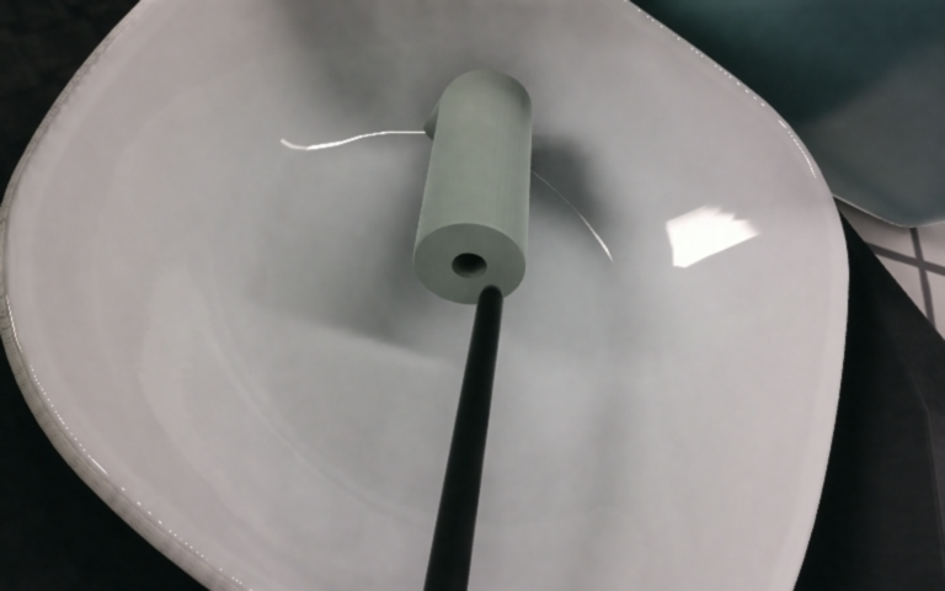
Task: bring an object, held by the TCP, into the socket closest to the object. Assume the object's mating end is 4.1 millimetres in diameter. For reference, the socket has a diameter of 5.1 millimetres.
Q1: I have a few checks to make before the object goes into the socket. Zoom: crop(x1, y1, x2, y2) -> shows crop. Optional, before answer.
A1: crop(420, 210, 620, 410)
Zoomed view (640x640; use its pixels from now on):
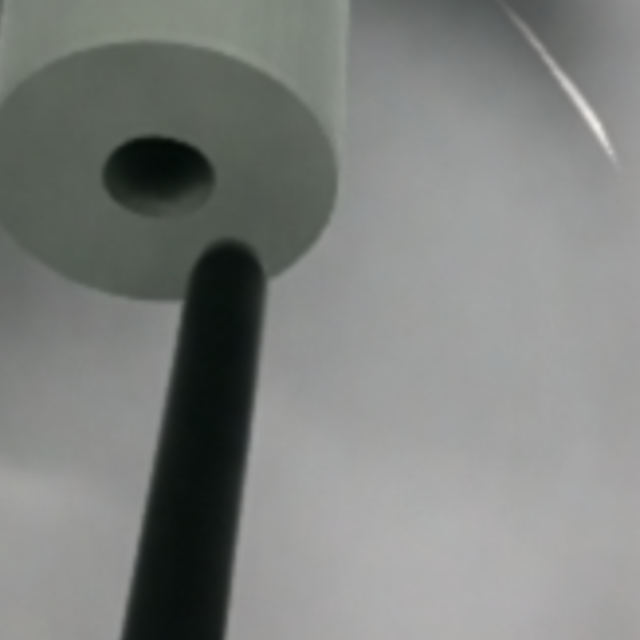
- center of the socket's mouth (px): (158, 177)
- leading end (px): (232, 255)
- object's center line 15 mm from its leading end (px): (193, 505)
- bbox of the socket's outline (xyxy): [102, 135, 215, 218]
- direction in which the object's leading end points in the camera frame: [0.13, -0.69, 0.71]
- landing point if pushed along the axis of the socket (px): (236, 212)
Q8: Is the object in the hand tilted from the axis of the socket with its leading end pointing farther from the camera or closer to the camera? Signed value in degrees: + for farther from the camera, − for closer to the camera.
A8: 1.6
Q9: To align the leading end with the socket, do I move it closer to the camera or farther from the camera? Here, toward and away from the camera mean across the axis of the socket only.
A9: closer
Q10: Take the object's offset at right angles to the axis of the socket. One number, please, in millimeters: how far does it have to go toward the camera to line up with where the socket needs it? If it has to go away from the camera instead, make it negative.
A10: +2 mm
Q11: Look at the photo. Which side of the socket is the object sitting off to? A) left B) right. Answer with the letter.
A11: B
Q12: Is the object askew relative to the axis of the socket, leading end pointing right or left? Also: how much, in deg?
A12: right, 3.2 deg
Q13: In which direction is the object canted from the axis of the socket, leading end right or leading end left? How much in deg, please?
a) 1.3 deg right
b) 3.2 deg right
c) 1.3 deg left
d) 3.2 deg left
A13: b
